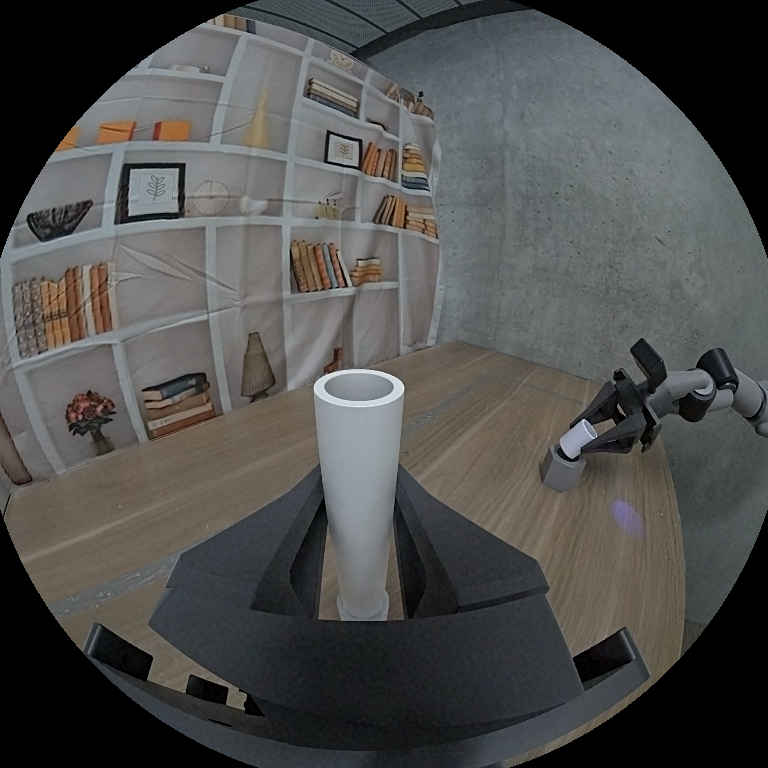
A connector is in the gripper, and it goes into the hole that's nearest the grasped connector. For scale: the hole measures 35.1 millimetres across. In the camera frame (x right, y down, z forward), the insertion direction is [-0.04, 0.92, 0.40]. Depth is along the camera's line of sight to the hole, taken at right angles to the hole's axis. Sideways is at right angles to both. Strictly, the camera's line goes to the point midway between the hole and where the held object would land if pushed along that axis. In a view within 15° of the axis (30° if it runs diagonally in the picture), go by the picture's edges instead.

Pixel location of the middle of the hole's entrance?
[567, 454]
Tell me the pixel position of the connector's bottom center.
[566, 448]
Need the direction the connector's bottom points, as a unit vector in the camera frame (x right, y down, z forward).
[-0.41, 0.66, 0.63]
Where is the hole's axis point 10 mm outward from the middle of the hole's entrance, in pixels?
[570, 448]
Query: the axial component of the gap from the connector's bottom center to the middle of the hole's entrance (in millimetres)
10.9
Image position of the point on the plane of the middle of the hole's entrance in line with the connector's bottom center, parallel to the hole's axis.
[563, 455]
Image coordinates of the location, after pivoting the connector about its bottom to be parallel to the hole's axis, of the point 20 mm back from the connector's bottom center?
[571, 435]
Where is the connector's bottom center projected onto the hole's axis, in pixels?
[570, 447]
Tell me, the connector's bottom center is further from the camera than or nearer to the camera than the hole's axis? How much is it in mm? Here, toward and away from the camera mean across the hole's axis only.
Can't tell exactly from this view: somewhere between 16.0 mm nearer and 4.0 mm nearer. I'd look again from closer, or from another side.
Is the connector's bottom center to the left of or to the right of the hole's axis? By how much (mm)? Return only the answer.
4.9 mm left
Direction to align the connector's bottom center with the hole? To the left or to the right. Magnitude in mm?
4.9 mm right
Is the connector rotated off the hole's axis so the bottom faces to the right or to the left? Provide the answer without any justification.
Left
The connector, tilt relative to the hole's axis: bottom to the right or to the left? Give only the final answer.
Left
